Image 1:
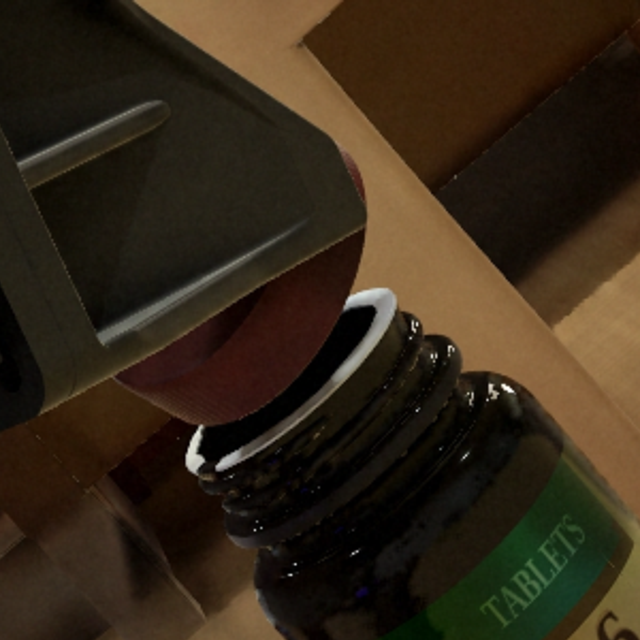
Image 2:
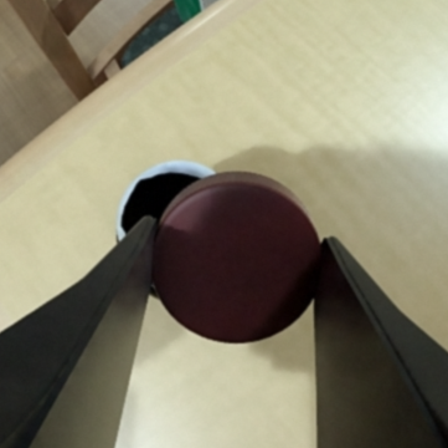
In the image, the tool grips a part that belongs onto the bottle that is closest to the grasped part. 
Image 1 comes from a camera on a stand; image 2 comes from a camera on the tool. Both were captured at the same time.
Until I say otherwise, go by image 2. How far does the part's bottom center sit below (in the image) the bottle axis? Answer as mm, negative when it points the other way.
11.6
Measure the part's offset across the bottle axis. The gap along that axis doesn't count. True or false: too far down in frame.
True
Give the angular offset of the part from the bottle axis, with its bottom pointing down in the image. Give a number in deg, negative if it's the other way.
-27
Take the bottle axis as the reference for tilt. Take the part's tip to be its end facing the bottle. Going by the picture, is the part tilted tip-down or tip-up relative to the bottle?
tip-up
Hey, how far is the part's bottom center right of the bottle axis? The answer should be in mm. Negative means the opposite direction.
16.7
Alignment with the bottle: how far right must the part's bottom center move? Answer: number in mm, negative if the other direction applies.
-16.7
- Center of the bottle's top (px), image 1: (288, 378)
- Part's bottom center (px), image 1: (257, 279)
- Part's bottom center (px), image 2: (236, 251)
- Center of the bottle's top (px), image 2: (177, 220)
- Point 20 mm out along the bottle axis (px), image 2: (168, 204)
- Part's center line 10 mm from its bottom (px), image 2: (236, 266)
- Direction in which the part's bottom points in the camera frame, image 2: [0.05, -0.21, 0.98]
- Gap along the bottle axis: 17.8 mm
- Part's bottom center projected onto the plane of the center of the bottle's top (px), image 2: (236, 260)
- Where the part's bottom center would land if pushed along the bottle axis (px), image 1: (344, 381)
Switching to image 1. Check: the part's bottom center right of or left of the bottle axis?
Right
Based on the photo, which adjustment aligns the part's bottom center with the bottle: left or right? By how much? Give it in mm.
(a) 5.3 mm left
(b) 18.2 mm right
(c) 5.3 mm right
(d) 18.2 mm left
a
